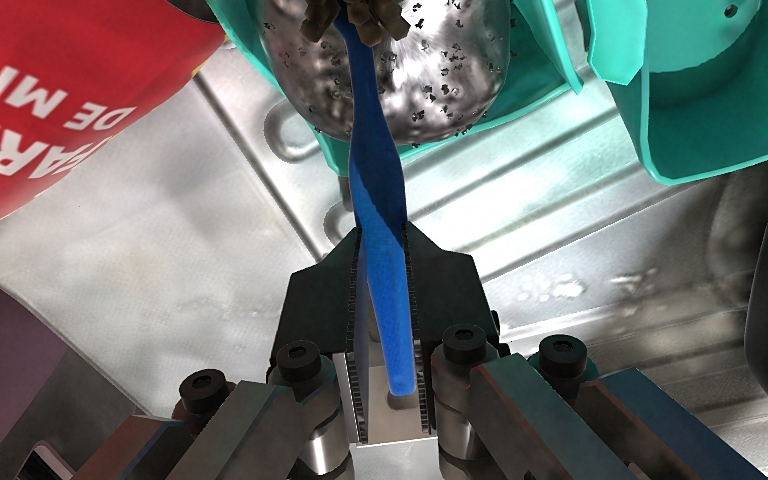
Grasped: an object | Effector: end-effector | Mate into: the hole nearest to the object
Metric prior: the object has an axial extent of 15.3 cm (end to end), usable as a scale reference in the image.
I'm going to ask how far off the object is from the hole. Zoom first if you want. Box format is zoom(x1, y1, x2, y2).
zoom(340, 320, 460, 440)
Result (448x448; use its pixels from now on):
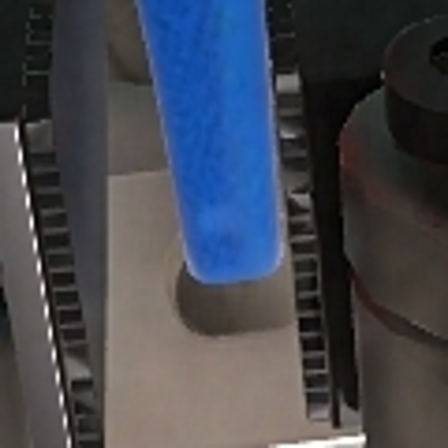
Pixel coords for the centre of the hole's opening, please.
(240, 274)
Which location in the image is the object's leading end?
(235, 263)
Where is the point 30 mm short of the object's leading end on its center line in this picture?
(209, 72)
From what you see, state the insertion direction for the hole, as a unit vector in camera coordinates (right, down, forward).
[0.05, 0.34, 0.94]
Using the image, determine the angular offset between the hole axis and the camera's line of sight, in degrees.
5°
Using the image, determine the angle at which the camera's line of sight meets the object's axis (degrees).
31°
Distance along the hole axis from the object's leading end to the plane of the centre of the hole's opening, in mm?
Unclear when looking along the axis: about 4 to 28 mm. A side view would help.
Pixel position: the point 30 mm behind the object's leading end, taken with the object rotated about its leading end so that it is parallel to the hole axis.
(230, 229)
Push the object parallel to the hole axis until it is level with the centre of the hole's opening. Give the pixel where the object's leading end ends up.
(238, 281)
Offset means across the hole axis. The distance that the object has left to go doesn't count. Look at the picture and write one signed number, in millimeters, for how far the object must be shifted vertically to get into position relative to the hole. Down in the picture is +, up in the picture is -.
-0.7 mm
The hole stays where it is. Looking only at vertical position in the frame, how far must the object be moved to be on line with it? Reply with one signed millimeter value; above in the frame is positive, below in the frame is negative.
+0.7 mm
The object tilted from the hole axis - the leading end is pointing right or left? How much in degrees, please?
right, 3°
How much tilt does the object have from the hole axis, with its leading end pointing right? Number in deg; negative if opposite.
3
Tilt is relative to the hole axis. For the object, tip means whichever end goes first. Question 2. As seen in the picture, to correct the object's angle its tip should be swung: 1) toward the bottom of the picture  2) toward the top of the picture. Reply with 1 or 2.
2
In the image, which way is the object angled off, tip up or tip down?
Tip down
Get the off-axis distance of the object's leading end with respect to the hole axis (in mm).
0.7 mm
